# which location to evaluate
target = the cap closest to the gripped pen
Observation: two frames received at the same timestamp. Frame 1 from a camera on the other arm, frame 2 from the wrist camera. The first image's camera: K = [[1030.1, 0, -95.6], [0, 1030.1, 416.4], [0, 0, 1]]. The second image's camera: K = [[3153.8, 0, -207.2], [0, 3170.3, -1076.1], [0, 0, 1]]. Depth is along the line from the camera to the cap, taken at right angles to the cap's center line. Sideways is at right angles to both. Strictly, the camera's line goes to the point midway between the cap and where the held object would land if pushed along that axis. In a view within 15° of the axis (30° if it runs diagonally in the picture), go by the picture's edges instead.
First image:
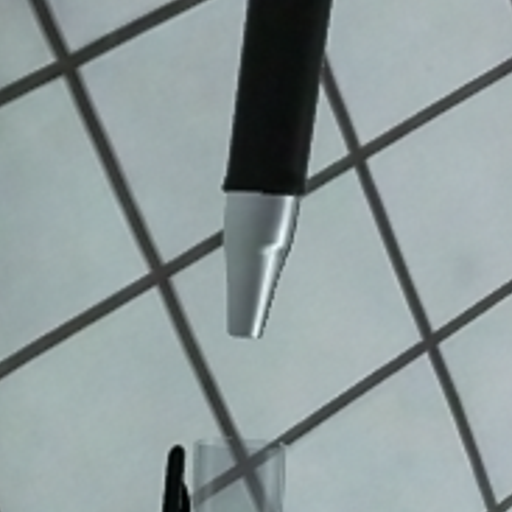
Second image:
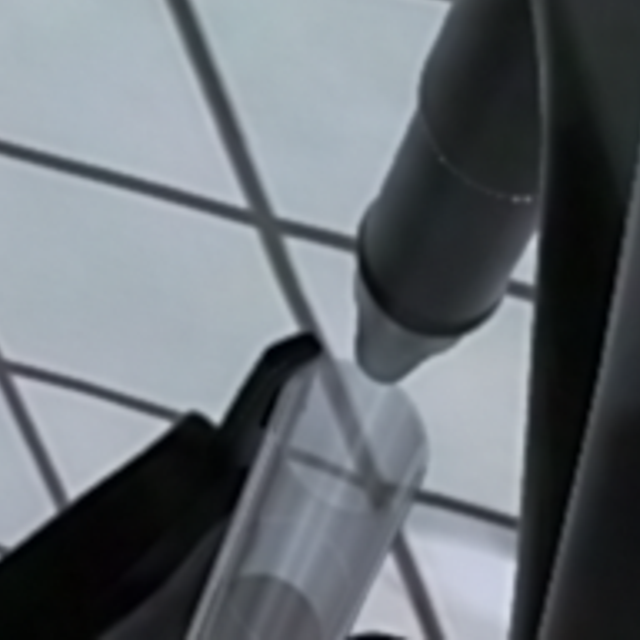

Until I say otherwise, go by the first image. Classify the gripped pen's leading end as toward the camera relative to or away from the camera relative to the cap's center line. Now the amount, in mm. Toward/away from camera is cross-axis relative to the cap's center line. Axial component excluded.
0.3 mm toward
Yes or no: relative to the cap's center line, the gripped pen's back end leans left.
no
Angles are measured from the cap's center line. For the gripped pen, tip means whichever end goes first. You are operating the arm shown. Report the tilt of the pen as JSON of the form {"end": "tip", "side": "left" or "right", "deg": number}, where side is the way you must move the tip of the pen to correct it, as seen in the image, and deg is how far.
{"end": "tip", "side": "right", "deg": 5}
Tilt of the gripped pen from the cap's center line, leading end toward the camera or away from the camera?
away
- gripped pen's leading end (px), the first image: x=244, y=337
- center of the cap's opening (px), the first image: x=239, y=443
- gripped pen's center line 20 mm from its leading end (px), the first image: x=269, y=148
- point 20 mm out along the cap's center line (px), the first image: x=248, y=259
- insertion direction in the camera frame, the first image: [-0.01, 1.00, 0.10]
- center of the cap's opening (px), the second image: x=351, y=436
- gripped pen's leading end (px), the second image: x=382, y=355
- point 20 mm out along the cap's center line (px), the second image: x=415, y=288
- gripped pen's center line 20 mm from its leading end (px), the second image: x=445, y=230
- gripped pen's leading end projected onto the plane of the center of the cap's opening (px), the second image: x=346, y=438
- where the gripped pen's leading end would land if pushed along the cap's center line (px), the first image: x=239, y=443
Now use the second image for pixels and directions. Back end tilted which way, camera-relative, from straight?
Toward the camera.
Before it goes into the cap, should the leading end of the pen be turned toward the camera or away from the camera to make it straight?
toward
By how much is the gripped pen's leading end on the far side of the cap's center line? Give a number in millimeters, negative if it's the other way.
-0.2
